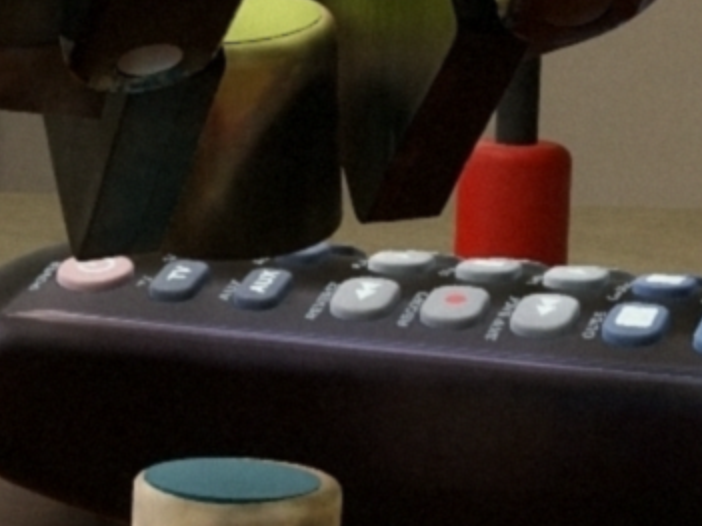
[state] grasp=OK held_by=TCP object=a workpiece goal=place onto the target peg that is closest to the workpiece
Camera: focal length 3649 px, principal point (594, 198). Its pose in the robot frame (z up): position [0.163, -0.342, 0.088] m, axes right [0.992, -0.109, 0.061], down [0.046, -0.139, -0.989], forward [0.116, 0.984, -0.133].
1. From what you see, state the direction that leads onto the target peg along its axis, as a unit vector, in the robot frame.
[0.00, 0.00, -1.00]
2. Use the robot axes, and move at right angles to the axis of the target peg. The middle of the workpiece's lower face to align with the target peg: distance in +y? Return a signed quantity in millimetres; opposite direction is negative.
-2.2
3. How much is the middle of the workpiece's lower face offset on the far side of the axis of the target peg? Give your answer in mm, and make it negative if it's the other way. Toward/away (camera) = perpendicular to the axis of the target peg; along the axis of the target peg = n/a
2.2
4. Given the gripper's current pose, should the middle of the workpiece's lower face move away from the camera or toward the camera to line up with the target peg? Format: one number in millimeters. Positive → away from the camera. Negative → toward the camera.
-2.2
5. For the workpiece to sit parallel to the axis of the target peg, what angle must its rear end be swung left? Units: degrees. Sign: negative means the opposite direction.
-5
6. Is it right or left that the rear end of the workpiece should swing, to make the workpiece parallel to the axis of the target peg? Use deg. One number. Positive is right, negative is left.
5
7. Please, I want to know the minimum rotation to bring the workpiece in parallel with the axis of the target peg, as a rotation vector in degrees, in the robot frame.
[-11, 5, 0]
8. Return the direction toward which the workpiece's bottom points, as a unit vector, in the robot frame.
[0.09, 0.19, -0.98]
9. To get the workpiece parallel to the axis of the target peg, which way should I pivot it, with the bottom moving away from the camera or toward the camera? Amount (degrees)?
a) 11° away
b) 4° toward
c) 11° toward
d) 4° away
c
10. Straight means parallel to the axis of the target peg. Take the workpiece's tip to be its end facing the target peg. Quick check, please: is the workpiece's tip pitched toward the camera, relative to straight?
No
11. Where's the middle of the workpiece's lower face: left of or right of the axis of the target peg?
left
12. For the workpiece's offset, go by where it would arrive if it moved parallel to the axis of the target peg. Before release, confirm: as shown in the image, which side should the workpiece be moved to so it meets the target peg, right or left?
Right
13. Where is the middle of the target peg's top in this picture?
(238, 475)
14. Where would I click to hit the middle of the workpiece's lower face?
(237, 228)
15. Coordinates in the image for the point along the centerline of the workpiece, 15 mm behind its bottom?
(230, 64)
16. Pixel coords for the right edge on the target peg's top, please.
(342, 479)
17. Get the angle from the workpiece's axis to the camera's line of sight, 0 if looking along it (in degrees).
70°
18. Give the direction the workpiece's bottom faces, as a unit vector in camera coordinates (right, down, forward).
[0.01, 0.94, 0.33]
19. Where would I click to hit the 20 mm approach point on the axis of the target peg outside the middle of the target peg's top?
(249, 249)
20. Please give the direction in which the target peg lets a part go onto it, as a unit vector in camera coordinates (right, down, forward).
[-0.06, 0.99, 0.13]
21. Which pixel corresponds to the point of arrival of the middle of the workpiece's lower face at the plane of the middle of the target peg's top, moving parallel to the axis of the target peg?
(225, 469)
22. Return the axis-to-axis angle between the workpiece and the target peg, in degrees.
12°
